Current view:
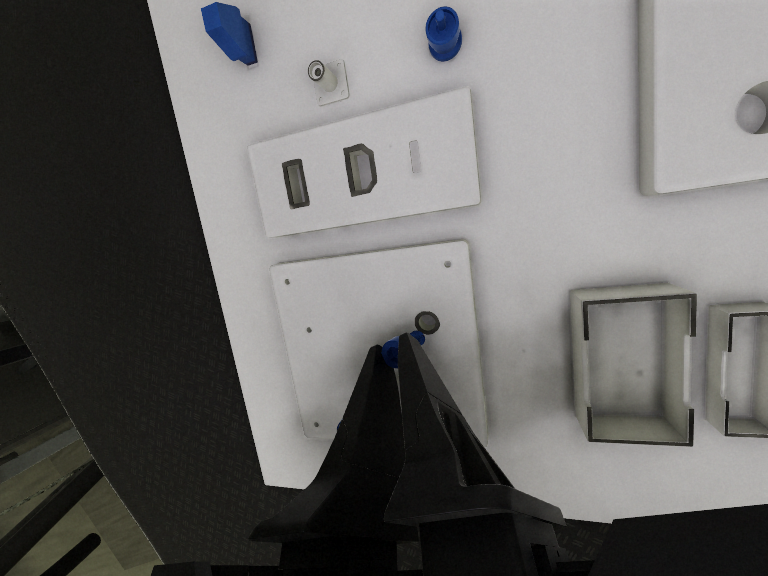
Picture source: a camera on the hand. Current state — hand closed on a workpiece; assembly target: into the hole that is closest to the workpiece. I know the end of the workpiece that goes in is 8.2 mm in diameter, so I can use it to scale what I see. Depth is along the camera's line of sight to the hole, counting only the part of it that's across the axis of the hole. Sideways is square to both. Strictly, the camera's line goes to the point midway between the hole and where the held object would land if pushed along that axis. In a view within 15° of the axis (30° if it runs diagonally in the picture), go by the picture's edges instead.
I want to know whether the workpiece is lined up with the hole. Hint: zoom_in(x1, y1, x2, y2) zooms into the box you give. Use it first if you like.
zoom_in(370, 290, 470, 390)
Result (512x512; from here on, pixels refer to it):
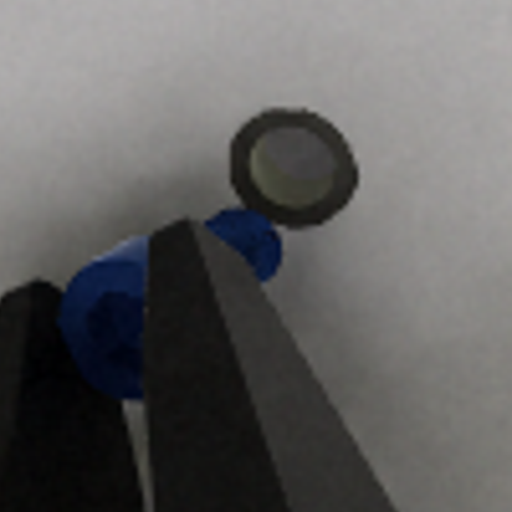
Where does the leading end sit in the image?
[244, 245]
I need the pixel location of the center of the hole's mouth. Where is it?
[291, 169]
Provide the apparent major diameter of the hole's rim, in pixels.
89 px
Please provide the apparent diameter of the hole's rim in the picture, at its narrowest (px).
82 px
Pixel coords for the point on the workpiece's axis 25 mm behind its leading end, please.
[137, 320]
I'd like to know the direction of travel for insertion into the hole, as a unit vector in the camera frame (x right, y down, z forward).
[0.28, -0.21, 0.94]
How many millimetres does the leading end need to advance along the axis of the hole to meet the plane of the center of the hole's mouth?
2 mm
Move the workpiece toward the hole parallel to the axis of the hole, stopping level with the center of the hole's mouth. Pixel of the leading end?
[248, 238]
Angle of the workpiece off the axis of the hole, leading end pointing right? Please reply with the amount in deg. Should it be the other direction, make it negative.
12
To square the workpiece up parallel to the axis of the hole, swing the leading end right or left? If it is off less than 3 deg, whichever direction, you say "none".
left
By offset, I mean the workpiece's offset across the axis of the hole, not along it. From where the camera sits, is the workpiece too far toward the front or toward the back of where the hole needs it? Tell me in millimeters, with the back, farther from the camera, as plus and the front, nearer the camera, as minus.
+9 mm
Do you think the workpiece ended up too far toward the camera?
No
